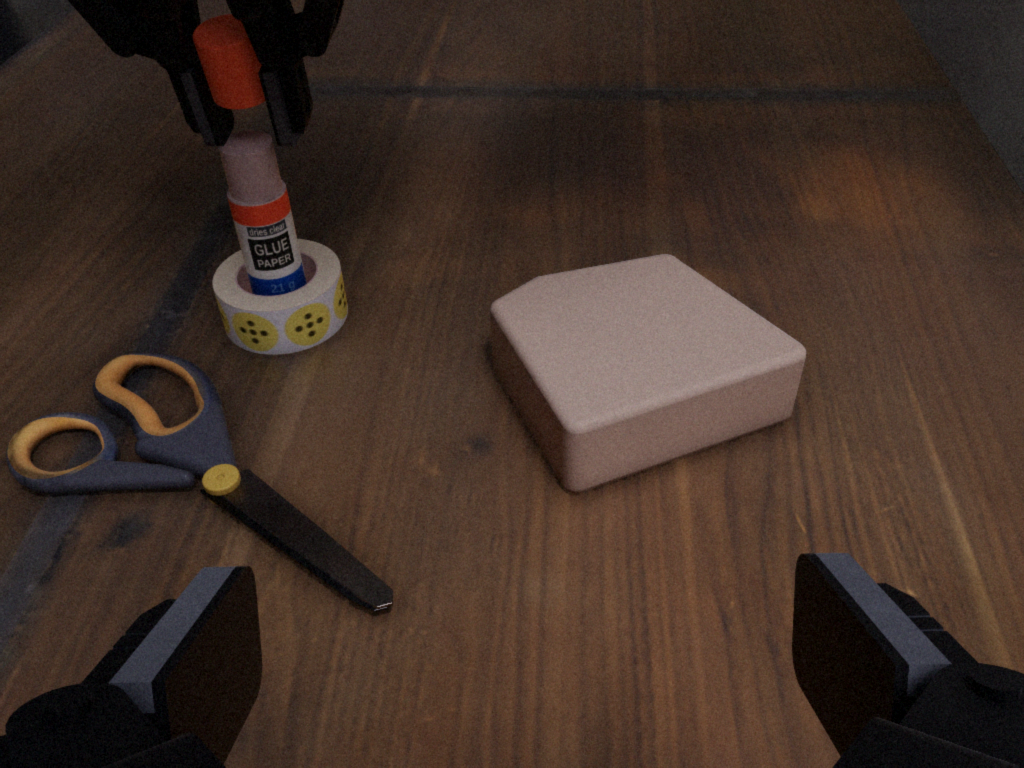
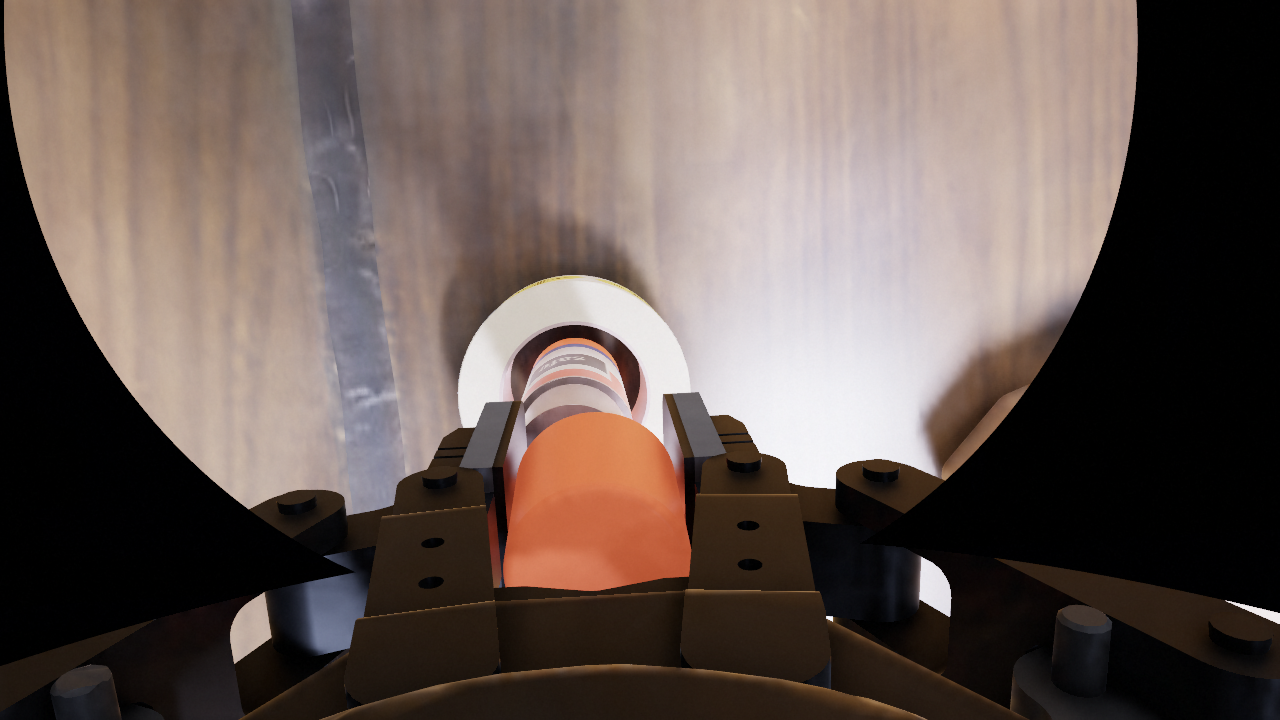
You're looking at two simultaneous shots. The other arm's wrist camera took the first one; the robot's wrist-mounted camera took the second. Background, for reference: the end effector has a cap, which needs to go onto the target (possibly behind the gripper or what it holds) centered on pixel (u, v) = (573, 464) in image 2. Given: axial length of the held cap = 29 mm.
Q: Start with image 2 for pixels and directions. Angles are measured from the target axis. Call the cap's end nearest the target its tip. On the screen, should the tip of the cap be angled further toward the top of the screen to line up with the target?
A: No
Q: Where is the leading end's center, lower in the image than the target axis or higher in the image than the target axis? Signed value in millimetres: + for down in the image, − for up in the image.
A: -2.1
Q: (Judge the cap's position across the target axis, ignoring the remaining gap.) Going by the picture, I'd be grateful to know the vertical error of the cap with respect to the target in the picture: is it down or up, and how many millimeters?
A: Up, 2.1 mm
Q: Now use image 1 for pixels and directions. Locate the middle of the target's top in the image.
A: x=245, y=142
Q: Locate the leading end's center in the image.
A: x=244, y=91
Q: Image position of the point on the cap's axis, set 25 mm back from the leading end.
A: x=227, y=37
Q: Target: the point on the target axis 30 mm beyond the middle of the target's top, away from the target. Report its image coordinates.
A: x=229, y=77
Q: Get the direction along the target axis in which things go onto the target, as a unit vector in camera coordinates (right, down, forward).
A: [0.02, 0.75, 0.66]
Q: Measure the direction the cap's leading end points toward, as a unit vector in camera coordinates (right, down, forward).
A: [0.05, 0.63, 0.77]
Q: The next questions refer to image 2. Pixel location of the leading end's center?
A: x=596, y=486
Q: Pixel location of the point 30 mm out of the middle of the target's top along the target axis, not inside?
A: x=572, y=511
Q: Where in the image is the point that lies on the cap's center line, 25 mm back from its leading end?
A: x=598, y=561
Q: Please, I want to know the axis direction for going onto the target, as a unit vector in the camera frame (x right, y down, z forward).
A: [-0.07, -0.14, 0.99]
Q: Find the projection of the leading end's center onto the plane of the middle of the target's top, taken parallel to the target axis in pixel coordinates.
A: x=594, y=453
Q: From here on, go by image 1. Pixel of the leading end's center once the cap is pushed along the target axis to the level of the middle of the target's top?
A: x=255, y=140
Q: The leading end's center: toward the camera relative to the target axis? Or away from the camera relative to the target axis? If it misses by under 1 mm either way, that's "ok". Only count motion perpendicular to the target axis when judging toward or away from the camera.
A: ok
